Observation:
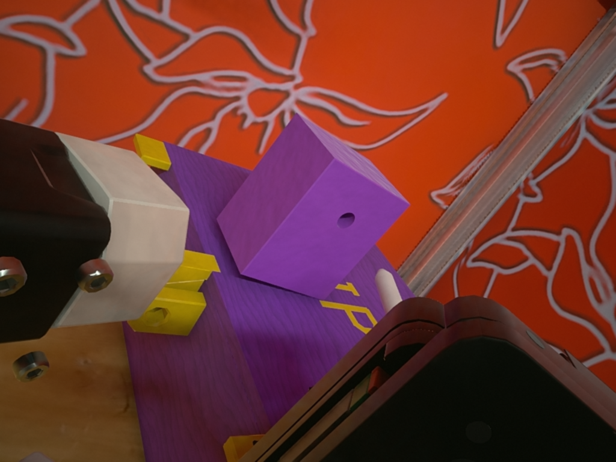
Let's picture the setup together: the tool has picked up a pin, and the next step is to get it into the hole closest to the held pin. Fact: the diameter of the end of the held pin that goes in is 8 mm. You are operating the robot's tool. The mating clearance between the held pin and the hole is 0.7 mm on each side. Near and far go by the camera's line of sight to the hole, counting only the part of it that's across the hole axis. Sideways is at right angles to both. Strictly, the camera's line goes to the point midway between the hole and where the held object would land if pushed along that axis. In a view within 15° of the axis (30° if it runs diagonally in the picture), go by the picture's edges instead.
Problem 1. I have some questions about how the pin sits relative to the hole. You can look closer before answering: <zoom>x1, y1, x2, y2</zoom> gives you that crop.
<zoom>300, 200, 450, 350</zoom>
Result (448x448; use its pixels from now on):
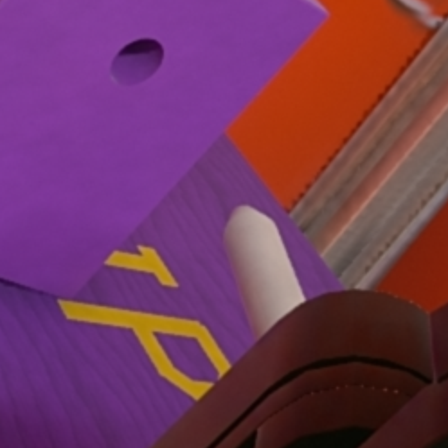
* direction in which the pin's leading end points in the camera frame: [-0.05, -0.44, 0.89]
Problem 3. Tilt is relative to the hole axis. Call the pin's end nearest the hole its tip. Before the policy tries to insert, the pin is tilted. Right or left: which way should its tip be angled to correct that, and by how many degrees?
Left, 9 degrees
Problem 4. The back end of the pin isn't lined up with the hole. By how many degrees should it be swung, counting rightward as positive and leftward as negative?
+9°
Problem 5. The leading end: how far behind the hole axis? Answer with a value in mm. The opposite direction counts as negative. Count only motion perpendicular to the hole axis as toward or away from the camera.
7.4
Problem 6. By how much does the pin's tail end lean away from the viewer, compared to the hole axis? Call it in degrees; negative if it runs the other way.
-23
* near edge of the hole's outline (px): (125, 46)
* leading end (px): (242, 215)
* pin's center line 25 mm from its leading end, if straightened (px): (331, 337)
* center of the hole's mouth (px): (137, 62)
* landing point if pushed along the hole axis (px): (150, 90)
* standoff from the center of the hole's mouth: 30.6 mm
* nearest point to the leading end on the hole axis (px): (230, 188)
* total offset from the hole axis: 7.4 mm
